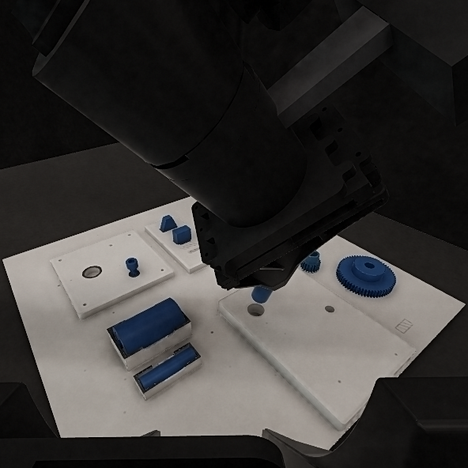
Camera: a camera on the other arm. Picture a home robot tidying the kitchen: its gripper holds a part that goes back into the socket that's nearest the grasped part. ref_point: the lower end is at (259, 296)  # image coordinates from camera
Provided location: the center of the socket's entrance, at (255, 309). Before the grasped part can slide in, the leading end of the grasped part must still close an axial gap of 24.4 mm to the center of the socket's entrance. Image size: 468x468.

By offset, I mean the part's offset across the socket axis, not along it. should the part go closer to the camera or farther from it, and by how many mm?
farther from the camera, 4.7 mm
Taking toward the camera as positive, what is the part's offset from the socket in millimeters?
4.7 mm
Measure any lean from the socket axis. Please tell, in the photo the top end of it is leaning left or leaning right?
right
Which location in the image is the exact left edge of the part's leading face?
(251, 293)
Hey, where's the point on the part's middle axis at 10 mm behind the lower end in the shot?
(262, 290)
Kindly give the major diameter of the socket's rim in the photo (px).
17
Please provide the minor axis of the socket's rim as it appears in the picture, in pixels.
13
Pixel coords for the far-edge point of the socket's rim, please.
(256, 303)
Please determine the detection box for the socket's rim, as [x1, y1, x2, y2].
[247, 303, 264, 316]
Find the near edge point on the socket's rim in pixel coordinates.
(255, 316)
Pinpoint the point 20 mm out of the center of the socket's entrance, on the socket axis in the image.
(257, 295)
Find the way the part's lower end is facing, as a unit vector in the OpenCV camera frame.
[-0.16, 0.58, 0.80]
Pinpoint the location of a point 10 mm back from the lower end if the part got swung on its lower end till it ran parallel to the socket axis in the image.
(260, 288)
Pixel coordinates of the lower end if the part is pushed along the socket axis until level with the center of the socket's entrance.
(257, 313)
